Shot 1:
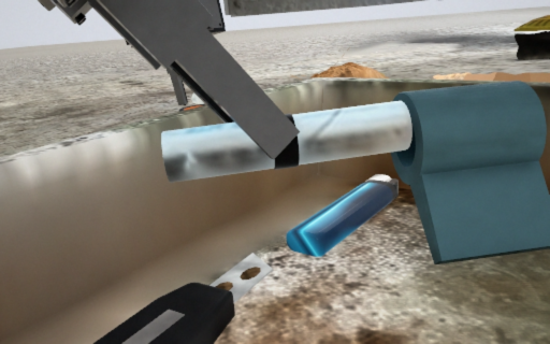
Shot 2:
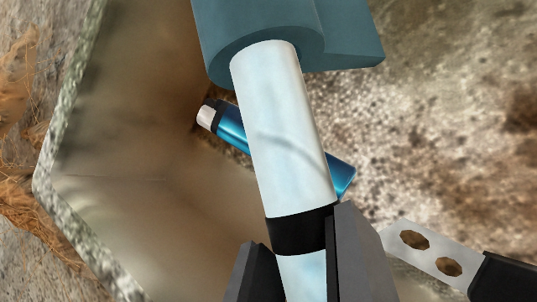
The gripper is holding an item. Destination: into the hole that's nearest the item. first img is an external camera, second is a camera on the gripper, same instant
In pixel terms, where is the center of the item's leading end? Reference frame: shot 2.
(262, 58)

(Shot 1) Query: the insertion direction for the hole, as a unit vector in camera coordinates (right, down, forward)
[0.99, -0.11, 0.11]

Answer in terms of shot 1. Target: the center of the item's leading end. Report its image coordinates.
(403, 125)

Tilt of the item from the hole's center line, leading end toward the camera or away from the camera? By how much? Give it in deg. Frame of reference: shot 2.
Toward, 2 deg

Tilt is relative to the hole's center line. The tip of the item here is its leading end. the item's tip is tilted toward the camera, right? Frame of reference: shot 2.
yes

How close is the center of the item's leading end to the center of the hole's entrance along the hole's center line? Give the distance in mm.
0.9 mm

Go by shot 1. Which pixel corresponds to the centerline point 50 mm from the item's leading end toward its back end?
(273, 143)

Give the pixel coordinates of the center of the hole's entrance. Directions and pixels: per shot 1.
(404, 139)

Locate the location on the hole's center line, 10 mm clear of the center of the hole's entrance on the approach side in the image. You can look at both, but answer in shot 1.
(379, 142)

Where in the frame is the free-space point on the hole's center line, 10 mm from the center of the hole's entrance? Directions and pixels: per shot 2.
(275, 95)

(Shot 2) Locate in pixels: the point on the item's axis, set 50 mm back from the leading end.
(310, 237)

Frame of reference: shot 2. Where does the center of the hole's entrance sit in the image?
(267, 64)

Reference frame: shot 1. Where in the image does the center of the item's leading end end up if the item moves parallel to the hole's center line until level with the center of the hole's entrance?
(405, 125)

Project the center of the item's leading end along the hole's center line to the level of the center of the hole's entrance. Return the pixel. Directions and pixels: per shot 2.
(261, 56)

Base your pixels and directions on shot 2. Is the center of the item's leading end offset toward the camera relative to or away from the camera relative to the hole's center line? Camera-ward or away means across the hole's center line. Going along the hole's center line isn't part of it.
Toward

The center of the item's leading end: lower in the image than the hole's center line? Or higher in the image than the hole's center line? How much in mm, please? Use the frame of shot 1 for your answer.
Higher, 5.3 mm

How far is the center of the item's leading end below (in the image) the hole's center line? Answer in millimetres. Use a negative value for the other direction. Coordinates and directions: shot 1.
-5.3

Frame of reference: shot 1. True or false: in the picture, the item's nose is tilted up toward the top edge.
True

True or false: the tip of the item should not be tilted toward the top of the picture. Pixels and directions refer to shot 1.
True
